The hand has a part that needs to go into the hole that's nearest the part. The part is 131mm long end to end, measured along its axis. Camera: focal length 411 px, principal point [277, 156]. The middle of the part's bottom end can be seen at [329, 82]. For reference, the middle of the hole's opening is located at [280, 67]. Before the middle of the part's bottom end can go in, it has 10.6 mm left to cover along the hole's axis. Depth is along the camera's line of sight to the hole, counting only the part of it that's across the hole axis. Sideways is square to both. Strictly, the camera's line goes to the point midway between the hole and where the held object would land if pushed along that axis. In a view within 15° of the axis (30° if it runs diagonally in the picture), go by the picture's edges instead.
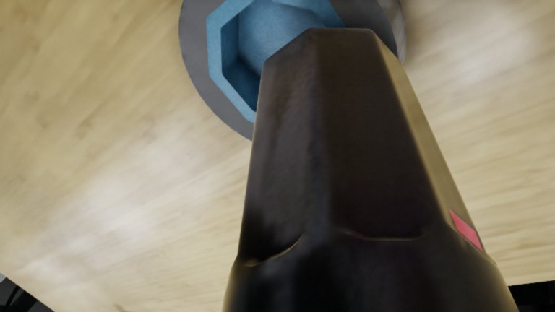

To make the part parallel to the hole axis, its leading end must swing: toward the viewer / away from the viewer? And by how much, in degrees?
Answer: away, 2 degrees

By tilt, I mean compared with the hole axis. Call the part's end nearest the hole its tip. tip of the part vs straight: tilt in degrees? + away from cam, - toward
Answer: -2°

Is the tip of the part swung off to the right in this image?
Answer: No.

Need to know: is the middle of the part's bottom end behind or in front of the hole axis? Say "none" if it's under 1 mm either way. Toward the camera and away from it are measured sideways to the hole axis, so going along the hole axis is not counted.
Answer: in front

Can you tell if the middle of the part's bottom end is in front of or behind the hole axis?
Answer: in front
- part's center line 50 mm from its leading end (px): [344, 197]
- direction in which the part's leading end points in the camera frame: [-0.02, -0.80, 0.60]
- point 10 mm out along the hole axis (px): [271, 79]
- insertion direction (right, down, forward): [0.35, -0.63, 0.70]
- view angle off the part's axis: 44 degrees
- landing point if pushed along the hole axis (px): [336, 69]
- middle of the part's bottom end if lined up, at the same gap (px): [270, 79]
